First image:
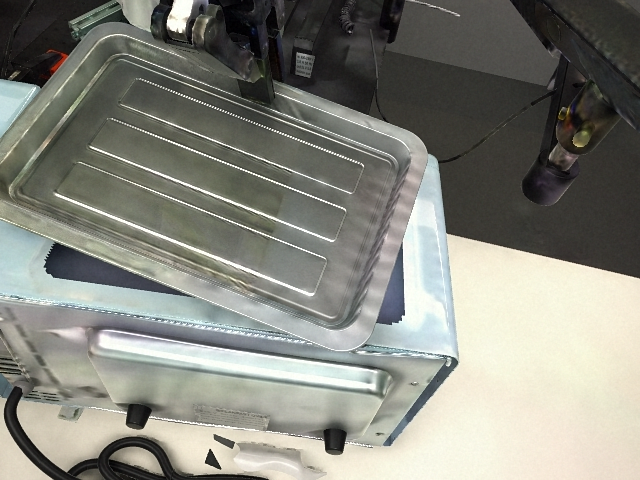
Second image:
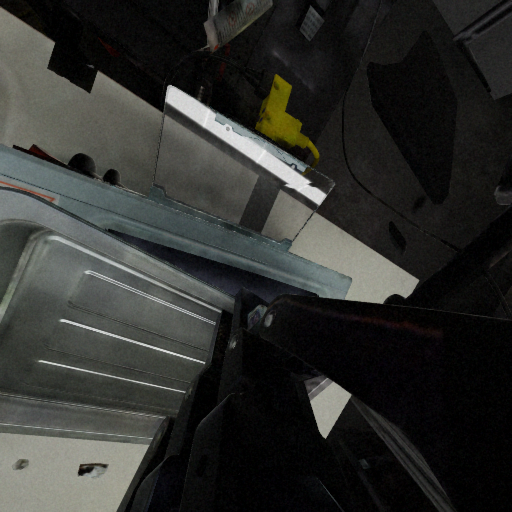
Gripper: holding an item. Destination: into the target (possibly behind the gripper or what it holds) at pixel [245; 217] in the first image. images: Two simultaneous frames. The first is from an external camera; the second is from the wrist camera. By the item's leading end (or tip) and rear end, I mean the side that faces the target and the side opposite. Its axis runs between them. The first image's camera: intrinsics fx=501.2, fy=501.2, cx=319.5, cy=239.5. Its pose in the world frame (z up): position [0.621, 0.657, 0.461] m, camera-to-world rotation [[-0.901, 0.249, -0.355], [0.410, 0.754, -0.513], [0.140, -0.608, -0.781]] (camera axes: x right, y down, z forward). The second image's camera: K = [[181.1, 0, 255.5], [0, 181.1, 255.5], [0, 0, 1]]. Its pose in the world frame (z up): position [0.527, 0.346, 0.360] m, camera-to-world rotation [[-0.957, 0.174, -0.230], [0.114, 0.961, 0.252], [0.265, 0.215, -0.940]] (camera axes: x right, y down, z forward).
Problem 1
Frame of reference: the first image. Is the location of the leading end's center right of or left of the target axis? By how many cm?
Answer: 1.7 cm left
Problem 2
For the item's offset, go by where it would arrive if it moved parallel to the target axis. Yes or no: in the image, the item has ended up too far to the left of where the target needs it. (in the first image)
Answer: Yes
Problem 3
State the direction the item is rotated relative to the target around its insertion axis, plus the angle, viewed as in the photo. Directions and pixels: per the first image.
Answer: clockwise, 14°
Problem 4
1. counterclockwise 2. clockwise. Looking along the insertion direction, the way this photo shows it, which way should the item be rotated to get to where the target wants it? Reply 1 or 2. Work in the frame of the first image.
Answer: 1
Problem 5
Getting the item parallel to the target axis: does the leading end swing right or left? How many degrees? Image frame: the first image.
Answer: 2° left
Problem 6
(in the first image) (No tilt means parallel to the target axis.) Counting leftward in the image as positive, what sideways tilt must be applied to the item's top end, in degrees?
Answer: -2°
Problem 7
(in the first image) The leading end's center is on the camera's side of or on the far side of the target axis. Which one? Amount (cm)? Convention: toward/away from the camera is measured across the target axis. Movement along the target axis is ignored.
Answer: 0.2 cm to the camera's side
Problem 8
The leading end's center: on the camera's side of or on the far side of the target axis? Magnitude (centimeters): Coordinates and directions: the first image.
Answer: 0.2 cm to the camera's side
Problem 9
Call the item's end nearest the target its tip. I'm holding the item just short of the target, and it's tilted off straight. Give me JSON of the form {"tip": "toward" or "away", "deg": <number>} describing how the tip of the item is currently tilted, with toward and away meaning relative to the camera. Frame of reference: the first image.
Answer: {"tip": "away", "deg": 13}
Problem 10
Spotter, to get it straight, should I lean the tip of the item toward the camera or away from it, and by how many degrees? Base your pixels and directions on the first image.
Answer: Toward the camera, 13°
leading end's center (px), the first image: (217, 177)
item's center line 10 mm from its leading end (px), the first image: (216, 168)
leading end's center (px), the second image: (184, 366)
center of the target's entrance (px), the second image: (208, 331)
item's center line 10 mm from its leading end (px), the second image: (181, 381)
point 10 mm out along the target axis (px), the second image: (208, 338)
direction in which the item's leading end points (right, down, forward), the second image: [-0.19, -0.42, 0.89]
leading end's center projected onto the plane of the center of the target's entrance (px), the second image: (188, 333)
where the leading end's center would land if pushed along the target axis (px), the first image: (218, 219)
